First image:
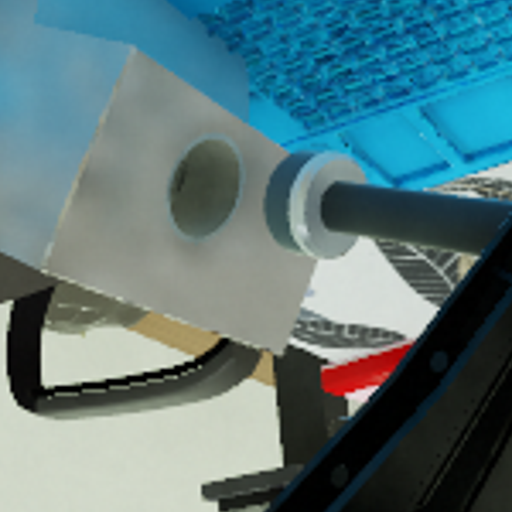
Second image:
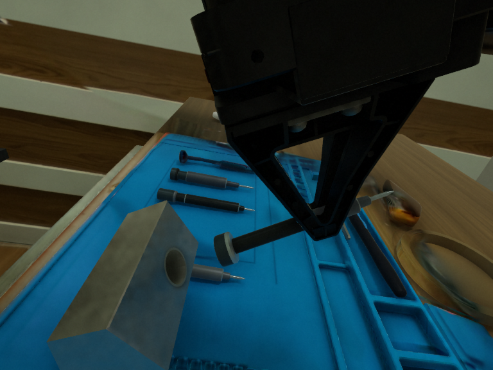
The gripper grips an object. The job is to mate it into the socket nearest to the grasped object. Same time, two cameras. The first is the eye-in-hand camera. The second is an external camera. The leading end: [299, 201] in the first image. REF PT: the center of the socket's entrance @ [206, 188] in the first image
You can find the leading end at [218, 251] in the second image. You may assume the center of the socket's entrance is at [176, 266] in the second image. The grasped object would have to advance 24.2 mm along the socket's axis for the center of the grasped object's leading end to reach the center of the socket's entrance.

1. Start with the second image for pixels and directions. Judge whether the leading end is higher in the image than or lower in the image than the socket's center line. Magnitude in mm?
2 mm higher
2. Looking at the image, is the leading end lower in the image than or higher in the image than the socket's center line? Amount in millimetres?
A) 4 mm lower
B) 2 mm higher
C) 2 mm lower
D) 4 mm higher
B
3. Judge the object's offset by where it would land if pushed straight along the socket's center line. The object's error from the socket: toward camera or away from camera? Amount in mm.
Away from camera, 5 mm.
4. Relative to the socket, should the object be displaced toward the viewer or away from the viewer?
Toward the viewer
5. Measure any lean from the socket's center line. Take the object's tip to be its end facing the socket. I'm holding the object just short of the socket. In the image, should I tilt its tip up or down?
Up
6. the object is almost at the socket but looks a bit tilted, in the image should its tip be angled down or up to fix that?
its tip should be angled up.
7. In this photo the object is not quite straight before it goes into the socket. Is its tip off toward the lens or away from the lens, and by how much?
Toward the lens, 10°
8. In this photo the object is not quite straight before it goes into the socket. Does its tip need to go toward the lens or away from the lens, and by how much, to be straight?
Away from the lens, 10°
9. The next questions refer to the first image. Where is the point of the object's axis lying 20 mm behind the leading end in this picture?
[390, 214]
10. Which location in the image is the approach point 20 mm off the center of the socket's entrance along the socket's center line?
[289, 215]
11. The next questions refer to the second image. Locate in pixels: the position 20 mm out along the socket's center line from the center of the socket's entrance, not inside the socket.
[208, 257]
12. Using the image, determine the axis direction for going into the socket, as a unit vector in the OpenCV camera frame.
[-0.92, 0.31, 0.23]
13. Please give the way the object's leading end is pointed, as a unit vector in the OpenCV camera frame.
[-0.94, 0.34, 0.04]
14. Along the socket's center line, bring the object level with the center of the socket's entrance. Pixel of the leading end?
[180, 262]
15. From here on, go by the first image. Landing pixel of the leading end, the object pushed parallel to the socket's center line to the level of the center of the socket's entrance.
[196, 169]
